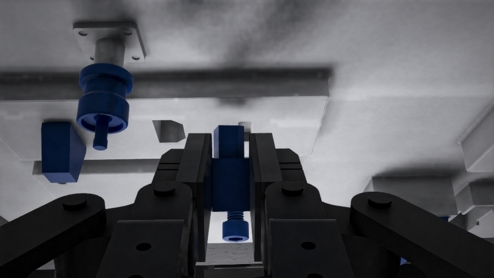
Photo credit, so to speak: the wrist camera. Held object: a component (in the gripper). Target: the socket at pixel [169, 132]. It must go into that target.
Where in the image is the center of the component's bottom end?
(228, 128)

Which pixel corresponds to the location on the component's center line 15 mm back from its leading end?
(228, 175)

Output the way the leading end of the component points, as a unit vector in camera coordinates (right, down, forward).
[-0.01, -1.00, 0.08]

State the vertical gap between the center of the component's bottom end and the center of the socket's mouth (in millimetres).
8.9

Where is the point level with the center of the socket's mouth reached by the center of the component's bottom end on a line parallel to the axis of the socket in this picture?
(228, 103)

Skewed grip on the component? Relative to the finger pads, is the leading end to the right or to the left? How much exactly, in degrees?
0°

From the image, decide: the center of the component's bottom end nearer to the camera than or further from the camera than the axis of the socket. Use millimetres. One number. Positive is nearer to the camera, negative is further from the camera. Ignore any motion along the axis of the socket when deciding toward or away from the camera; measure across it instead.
22.6

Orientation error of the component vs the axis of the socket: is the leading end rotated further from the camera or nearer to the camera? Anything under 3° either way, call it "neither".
nearer

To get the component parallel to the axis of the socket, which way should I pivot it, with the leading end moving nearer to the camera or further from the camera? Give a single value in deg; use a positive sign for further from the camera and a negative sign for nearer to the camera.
20

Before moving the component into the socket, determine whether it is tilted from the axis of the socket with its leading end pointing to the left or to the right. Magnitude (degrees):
1° left
